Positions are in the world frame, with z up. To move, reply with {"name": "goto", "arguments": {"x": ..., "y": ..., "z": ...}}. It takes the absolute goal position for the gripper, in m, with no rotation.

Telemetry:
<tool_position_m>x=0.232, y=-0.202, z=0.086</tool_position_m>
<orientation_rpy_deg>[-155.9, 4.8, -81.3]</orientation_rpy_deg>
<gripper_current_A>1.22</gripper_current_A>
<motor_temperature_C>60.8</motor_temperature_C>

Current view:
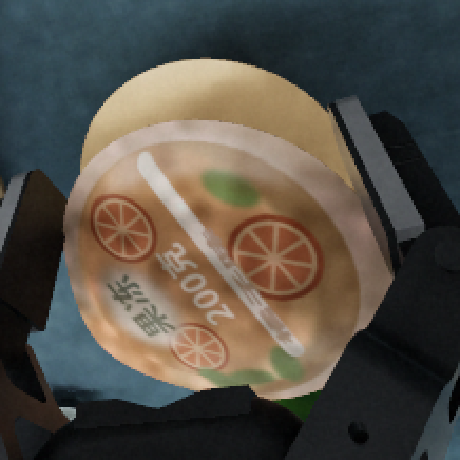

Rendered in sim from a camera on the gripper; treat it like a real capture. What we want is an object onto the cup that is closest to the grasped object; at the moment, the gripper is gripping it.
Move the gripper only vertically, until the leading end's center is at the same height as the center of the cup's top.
{"name": "goto", "arguments": {"x": 0.232, "y": -0.202, "z": 0.061}}
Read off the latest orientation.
[-155.9, 4.8, -81.3]
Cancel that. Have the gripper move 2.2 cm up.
{"name": "goto", "arguments": {"x": 0.232, "y": -0.202, "z": 0.108}}
